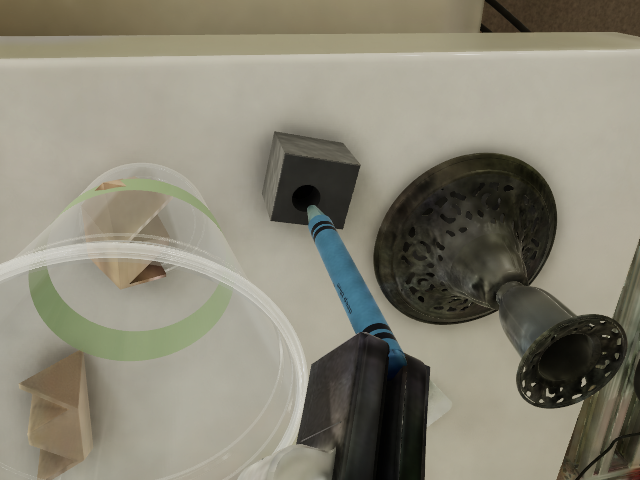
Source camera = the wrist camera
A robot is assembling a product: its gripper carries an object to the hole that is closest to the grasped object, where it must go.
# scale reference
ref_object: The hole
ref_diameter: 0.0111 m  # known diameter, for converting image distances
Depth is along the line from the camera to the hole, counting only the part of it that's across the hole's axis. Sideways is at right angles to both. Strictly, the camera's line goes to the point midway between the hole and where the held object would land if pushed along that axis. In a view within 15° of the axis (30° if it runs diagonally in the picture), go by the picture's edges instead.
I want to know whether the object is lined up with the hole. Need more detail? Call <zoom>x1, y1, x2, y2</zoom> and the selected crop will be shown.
<zoom>240, 150, 360, 270</zoom>
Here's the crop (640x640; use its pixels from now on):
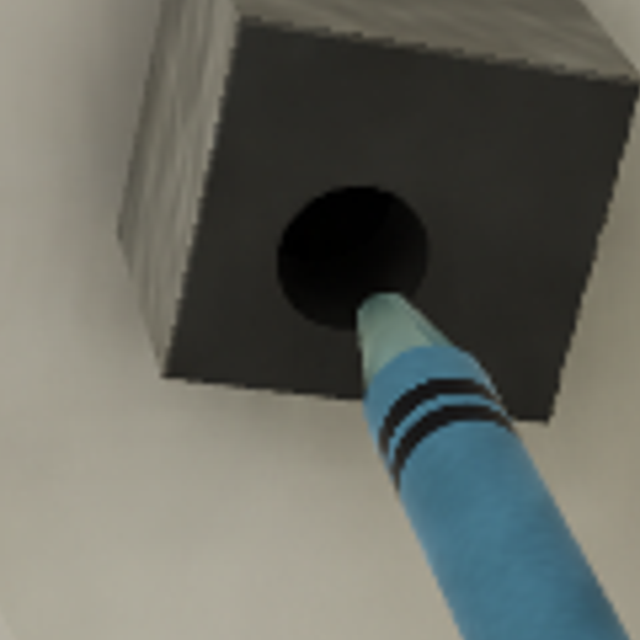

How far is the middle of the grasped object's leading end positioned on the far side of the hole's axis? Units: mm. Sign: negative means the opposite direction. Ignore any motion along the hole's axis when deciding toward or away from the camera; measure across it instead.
-7
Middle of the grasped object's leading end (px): (382, 313)
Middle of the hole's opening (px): (353, 258)
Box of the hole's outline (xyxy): [276, 186, 428, 329]
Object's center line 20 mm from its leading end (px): (455, 460)
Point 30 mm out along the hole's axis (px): (446, 450)
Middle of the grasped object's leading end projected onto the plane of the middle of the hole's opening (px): (318, 180)
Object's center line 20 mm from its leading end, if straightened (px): (452, 458)
